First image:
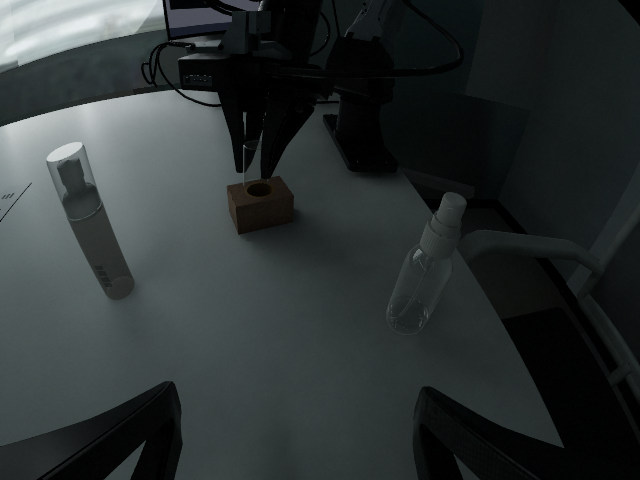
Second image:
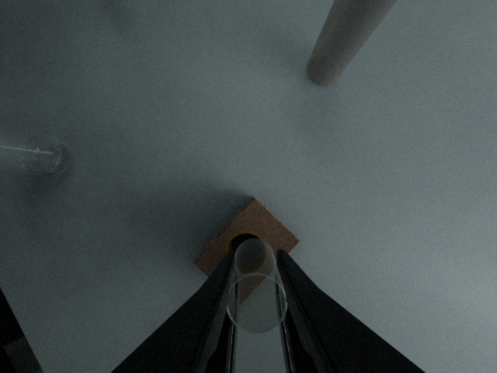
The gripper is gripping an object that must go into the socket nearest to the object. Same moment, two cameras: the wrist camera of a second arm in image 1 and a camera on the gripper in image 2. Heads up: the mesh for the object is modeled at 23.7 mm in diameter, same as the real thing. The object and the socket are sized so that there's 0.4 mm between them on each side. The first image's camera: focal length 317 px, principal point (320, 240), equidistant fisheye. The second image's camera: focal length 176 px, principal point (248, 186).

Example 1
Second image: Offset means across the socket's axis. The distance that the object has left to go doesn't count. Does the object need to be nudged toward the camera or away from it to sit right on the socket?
Toward it
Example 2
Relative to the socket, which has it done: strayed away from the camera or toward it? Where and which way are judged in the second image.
away
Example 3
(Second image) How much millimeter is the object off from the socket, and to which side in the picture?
5.0 mm to the right
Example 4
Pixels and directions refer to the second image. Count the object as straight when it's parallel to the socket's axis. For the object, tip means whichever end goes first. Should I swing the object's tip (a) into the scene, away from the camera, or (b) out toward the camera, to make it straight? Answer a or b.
a
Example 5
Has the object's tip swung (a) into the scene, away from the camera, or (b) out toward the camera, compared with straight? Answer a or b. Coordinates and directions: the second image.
b
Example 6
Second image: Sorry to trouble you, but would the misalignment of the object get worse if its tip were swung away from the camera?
No
